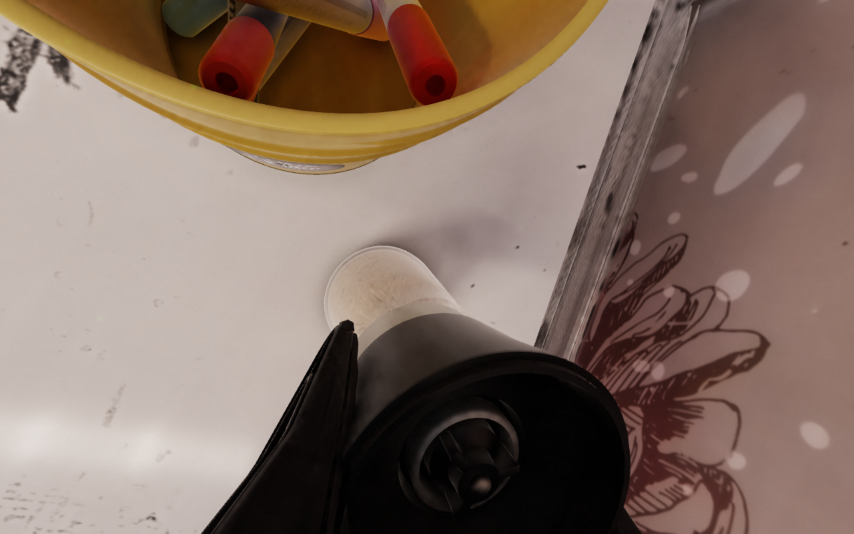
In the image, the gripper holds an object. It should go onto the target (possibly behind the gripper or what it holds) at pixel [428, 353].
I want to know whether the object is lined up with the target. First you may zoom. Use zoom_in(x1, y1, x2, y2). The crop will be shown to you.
zoom_in(250, 204, 580, 534)
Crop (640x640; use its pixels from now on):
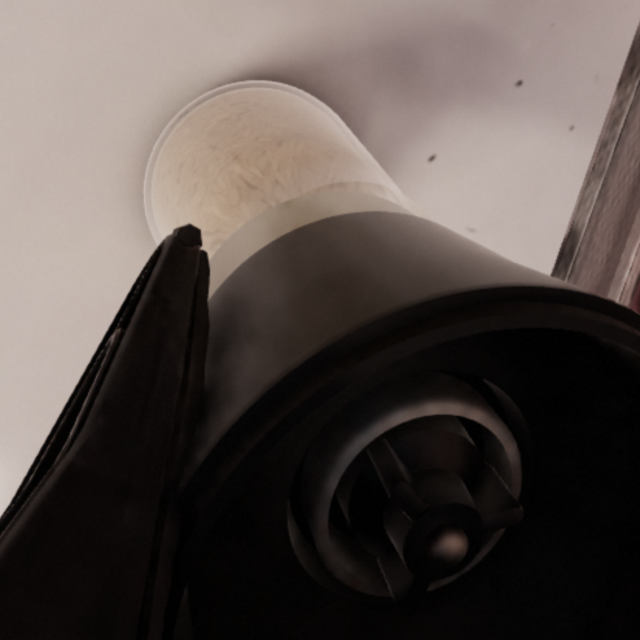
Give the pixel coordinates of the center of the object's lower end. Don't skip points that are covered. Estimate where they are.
(327, 326)
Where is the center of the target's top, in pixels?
(346, 290)
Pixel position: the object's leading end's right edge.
(457, 311)
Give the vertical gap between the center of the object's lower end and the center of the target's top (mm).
9.9 mm
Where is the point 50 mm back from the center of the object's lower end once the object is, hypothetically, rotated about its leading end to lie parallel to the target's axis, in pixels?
(468, 521)
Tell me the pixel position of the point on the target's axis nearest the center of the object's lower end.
(365, 311)
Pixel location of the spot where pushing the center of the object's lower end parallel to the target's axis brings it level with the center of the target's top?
(311, 304)
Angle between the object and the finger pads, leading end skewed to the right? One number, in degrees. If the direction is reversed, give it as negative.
-1
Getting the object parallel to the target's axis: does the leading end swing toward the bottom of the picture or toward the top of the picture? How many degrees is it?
Down, 4°
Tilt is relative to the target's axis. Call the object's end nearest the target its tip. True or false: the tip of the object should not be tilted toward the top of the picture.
True
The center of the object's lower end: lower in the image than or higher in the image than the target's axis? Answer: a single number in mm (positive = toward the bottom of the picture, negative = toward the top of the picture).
1.8
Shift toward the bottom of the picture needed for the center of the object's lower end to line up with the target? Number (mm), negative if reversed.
-1.8
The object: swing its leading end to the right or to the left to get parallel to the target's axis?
Left
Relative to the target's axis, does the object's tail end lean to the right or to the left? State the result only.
Left
